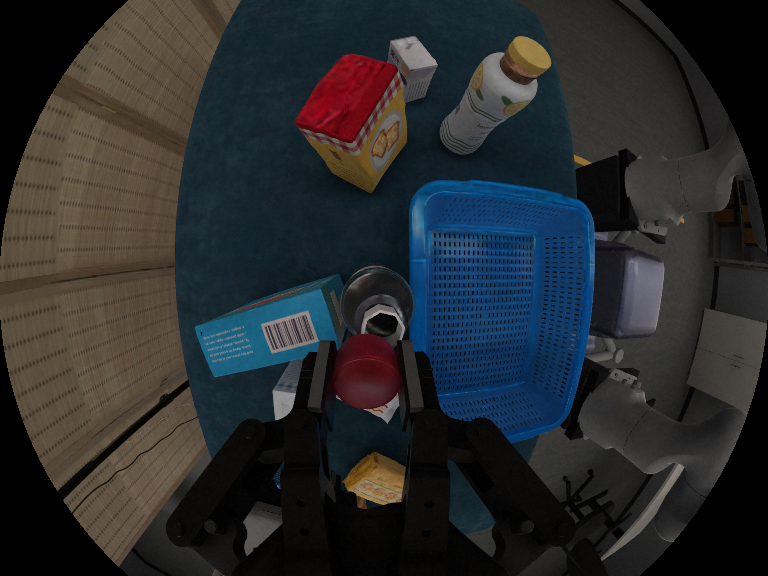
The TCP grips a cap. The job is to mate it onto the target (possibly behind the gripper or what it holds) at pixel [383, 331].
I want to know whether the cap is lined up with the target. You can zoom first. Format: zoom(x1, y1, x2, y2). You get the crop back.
zoom(300, 290, 430, 420)
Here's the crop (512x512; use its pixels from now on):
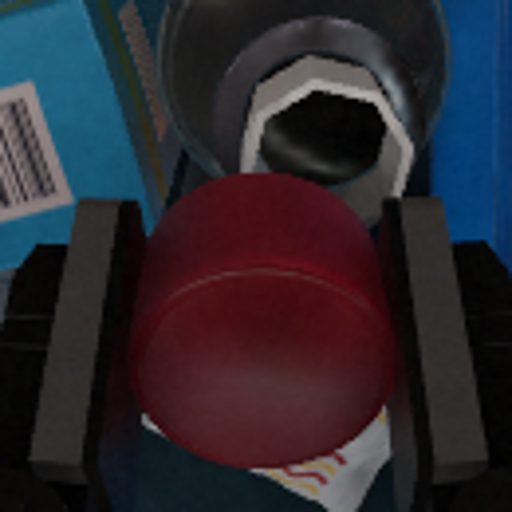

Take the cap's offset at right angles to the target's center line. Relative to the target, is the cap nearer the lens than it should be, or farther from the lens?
Farther

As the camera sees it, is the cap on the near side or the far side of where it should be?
the far side

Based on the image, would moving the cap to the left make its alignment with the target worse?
Yes

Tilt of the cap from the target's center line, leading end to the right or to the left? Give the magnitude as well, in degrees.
1° right

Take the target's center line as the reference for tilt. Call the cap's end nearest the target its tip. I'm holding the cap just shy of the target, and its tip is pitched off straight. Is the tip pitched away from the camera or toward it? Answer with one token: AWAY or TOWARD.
TOWARD

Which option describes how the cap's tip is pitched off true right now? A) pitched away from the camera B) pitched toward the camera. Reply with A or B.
B

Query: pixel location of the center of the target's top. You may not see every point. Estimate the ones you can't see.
(327, 163)

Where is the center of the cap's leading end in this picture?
(261, 276)

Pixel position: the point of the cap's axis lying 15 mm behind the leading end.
(261, 346)

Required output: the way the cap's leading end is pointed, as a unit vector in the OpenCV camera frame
[-0.06, -0.28, 0.96]

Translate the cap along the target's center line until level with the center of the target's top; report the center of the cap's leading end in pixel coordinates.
(260, 229)
